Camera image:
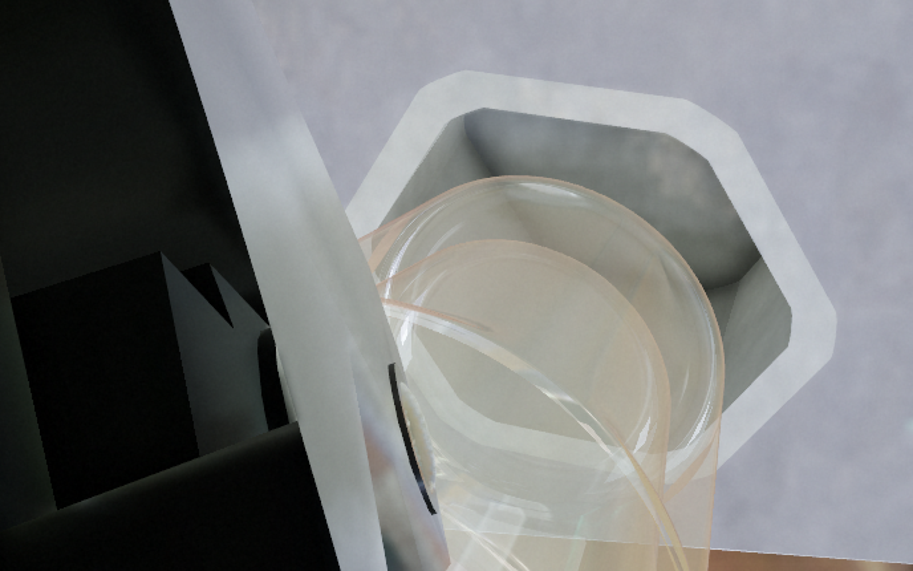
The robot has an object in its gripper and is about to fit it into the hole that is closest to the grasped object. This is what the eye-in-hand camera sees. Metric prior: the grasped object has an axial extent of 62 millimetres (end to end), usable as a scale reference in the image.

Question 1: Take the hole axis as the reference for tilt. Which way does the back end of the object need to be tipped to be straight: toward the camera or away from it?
The back end needs to be tipped away from the camera.
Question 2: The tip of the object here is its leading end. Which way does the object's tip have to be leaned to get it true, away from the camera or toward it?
Toward
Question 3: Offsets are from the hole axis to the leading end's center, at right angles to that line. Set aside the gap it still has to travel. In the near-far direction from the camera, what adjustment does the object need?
Move it farther from the camera.
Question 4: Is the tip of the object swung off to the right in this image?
Yes.
